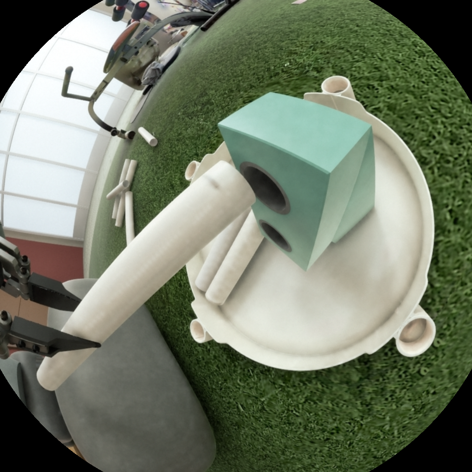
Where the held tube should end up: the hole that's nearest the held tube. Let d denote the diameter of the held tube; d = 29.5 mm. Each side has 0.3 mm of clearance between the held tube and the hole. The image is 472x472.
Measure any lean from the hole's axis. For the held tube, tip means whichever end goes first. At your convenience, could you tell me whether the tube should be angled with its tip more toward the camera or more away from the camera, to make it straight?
Away
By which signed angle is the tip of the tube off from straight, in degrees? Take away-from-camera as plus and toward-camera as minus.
-3°
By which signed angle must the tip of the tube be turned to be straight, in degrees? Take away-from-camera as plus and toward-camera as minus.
+3°
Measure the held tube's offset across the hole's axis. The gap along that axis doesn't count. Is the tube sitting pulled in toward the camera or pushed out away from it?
Pushed out away from the camera, 5 mm.
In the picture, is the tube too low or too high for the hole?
It's too high in the picture.
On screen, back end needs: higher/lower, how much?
Lower, 2°
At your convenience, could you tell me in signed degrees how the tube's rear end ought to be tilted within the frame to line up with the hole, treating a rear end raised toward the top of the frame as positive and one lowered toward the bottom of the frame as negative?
-2°
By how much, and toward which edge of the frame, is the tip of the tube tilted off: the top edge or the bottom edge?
2° toward the bottom edge
